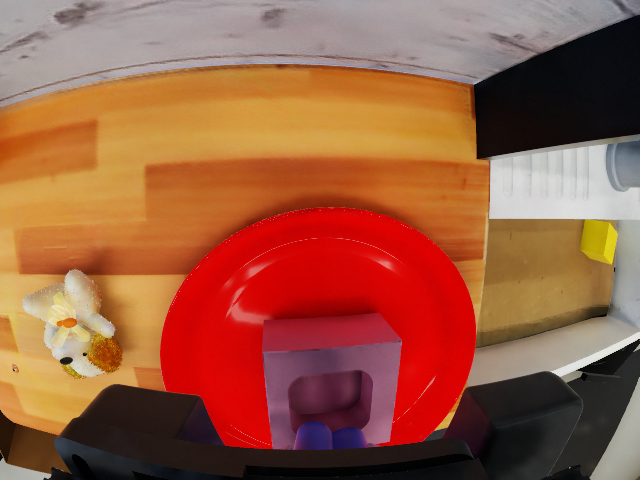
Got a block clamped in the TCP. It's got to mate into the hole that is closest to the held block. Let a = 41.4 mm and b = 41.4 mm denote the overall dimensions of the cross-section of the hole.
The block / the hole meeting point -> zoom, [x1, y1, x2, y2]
[250, 310, 420, 480]
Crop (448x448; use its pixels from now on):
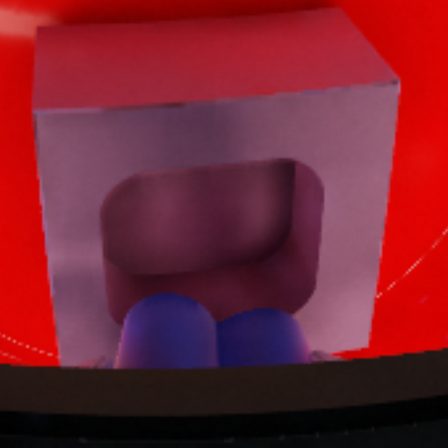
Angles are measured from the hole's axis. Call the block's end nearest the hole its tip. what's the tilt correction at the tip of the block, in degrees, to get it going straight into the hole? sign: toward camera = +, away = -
+22°
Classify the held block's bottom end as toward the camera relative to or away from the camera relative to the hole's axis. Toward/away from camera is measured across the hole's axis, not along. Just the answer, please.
Away
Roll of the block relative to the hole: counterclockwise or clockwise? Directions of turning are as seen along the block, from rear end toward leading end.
Clockwise
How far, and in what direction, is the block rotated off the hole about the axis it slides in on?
13 degrees clockwise
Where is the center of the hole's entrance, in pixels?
[214, 254]
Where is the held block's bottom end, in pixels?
[205, 379]
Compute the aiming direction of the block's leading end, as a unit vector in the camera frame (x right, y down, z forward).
[0.01, 0.20, 0.98]
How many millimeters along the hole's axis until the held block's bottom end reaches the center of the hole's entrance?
8.9 mm
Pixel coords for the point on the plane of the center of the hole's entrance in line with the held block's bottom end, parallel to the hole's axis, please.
[198, 349]
